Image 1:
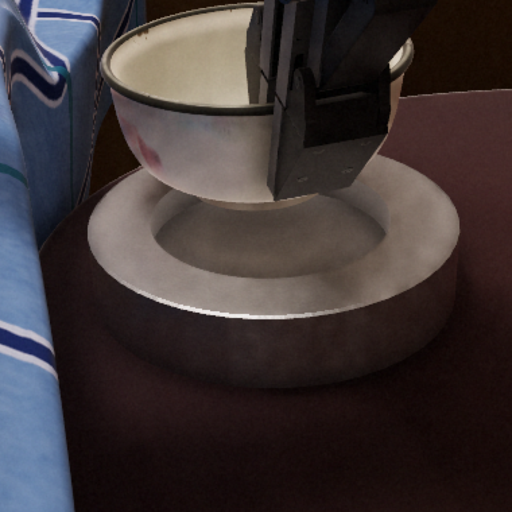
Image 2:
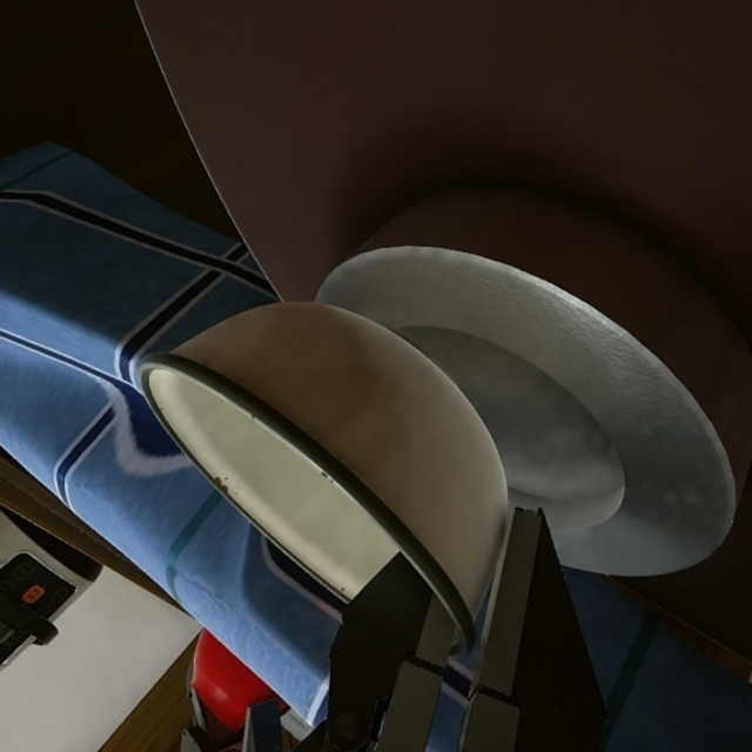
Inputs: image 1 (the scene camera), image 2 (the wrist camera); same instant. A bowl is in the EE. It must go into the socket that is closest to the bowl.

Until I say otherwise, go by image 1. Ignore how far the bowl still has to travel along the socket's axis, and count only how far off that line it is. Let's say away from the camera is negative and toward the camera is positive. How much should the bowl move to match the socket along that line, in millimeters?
+26.7 mm
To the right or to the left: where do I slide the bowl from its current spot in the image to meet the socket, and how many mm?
To the right, 3.7 mm
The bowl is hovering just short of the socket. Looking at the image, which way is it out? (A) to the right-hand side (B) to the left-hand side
B
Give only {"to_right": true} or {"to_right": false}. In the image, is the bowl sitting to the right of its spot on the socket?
{"to_right": false}
